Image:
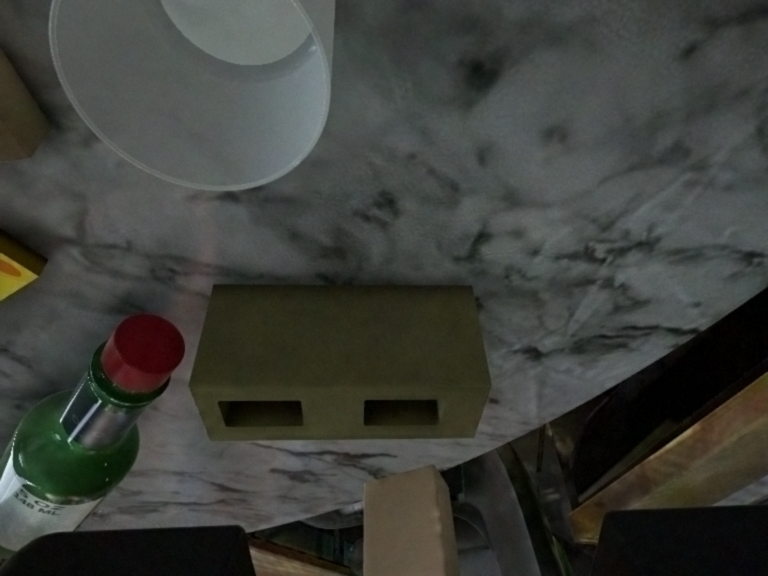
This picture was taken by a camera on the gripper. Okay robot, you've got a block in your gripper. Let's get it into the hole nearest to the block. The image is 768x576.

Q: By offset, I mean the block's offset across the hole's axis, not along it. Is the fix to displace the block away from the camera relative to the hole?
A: No
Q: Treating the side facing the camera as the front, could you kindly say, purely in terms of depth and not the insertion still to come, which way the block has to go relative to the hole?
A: Toward the front
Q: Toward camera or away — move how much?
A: 14.8 mm toward the camera.
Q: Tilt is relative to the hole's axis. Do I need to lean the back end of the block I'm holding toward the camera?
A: No.
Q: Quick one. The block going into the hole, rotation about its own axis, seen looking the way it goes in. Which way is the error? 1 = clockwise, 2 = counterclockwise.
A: 2
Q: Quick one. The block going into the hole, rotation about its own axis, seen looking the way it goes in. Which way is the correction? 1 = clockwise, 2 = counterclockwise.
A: 1
